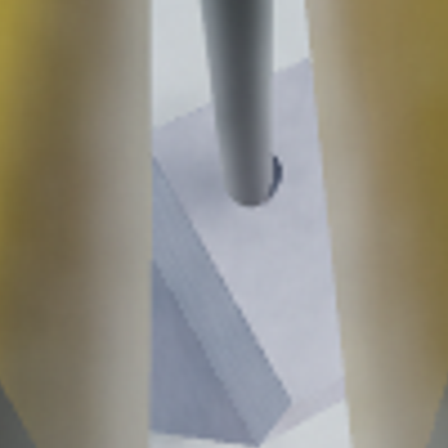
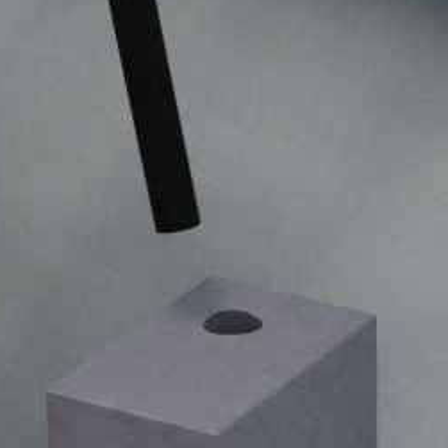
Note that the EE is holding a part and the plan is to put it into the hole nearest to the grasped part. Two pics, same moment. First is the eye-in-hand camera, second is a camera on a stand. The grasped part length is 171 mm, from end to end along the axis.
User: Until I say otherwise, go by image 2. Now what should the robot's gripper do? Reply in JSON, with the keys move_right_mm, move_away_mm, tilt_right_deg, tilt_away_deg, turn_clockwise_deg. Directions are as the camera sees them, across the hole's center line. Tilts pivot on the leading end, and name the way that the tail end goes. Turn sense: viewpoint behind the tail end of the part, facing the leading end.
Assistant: {"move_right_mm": 8.2, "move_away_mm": 0.6, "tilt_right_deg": 10, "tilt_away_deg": -5, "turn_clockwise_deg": 0}
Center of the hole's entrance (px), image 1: [253, 175]
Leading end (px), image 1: [247, 182]
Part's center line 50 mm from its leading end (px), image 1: [241, 79]
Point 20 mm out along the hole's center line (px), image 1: [273, 128]
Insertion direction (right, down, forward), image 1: [-0.18, 0.38, 0.91]
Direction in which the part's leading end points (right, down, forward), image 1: [-0.03, 0.28, 0.96]
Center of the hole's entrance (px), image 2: [232, 323]
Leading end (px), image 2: [178, 224]
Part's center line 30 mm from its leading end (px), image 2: [140, 43]
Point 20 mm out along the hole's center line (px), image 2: [230, 206]
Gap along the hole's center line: 1.7 cm
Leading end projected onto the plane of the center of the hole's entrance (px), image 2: [180, 325]
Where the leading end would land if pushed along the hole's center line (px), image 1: [232, 220]
